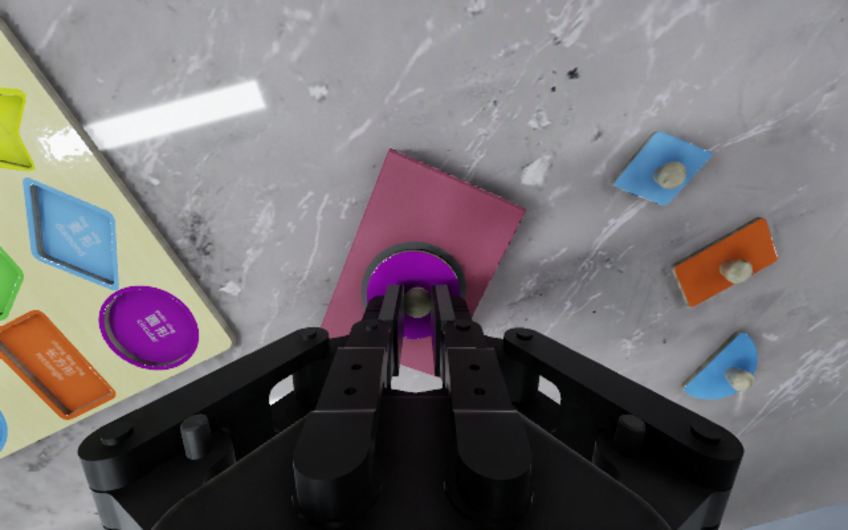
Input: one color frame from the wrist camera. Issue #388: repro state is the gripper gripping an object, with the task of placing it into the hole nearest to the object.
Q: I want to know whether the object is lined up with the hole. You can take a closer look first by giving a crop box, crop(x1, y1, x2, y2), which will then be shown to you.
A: crop(320, 160, 500, 340)
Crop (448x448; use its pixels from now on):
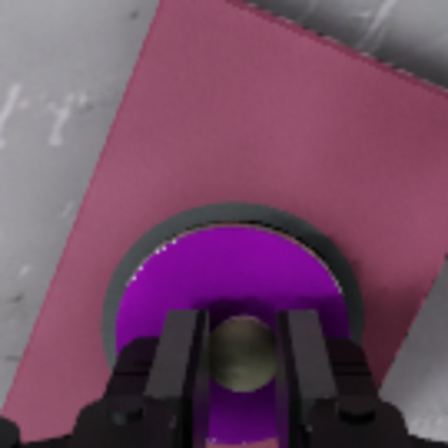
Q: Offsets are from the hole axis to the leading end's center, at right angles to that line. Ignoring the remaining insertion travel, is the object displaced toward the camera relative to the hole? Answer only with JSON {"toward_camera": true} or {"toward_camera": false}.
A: {"toward_camera": true}
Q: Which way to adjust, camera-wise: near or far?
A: Far.
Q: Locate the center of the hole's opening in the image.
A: (233, 328)
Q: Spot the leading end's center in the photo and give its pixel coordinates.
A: (233, 332)
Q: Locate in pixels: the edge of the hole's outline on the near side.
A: (224, 218)
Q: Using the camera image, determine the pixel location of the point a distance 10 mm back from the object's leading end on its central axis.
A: (232, 353)
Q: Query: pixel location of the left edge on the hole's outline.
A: (119, 338)
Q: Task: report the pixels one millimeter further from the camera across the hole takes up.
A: 4.9
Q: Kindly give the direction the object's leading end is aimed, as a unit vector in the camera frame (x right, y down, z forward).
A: [-0.01, -0.29, 0.96]
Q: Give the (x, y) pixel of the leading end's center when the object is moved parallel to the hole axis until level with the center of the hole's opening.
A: (232, 322)
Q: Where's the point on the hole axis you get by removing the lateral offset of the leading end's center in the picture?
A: (234, 338)
